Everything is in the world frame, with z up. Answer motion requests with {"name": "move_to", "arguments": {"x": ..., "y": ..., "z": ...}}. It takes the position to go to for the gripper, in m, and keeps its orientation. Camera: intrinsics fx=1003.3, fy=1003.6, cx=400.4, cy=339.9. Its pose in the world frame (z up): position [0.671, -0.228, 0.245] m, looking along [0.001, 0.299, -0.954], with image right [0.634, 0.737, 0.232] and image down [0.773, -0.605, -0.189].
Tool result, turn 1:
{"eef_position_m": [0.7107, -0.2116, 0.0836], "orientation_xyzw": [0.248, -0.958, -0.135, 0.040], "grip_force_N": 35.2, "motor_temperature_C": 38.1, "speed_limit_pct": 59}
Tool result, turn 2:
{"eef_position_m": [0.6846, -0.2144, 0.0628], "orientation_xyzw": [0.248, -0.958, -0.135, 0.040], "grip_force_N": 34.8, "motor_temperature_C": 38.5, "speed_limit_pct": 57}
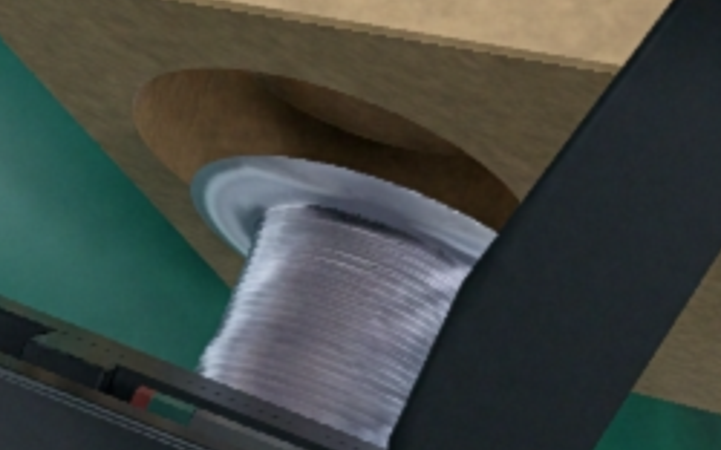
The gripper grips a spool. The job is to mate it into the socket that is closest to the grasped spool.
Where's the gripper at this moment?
[0.6846, -0.2144, 0.0628]

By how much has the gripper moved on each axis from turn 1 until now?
[-0.0261, -0.0028, -0.0208]

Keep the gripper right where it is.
{"name": "move_to", "arguments": {"x": 0.6846, "y": -0.2144, "z": 0.0628}}
